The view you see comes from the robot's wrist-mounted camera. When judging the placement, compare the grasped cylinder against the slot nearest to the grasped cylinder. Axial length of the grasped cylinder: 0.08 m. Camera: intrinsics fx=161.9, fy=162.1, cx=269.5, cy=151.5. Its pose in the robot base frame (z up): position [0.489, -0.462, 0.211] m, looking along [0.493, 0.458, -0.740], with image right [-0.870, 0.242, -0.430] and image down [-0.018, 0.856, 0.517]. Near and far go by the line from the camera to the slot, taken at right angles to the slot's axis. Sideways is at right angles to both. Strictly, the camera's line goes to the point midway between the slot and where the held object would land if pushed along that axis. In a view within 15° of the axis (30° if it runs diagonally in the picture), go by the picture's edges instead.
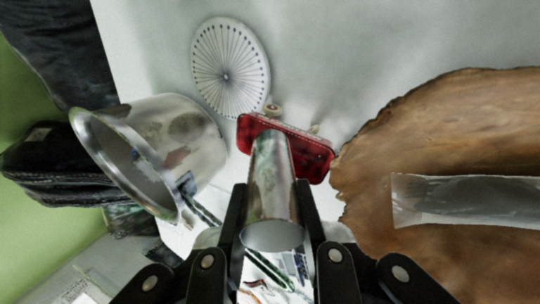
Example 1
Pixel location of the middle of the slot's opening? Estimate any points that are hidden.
[278, 150]

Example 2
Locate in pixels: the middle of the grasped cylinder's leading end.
[270, 145]

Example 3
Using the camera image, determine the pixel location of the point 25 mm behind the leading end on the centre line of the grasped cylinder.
[271, 163]

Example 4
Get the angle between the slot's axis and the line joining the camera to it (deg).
40

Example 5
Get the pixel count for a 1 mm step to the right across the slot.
1.0

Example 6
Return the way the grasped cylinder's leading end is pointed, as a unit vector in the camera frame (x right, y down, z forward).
[-0.01, -0.59, 0.81]

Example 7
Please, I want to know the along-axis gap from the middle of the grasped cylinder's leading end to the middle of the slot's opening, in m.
0.011

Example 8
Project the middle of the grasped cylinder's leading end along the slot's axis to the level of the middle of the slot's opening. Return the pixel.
[276, 139]

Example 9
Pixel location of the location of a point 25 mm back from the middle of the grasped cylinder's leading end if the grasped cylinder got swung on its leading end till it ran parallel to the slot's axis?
[256, 161]

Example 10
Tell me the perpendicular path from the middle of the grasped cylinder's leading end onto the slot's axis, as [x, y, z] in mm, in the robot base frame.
[0.3, 12.3, 0.0]

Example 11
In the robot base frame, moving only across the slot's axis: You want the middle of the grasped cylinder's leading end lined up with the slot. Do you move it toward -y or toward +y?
+y

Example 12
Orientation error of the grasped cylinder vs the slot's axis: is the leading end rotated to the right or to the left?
left

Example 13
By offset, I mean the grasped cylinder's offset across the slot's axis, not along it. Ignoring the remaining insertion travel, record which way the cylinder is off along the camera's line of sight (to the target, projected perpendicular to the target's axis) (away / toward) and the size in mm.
Toward, 9 mm

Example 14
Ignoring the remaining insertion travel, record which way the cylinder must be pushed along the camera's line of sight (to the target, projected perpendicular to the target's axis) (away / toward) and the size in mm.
Away, 9 mm

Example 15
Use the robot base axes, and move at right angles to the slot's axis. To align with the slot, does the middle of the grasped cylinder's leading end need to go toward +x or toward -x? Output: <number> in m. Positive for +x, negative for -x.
0.000
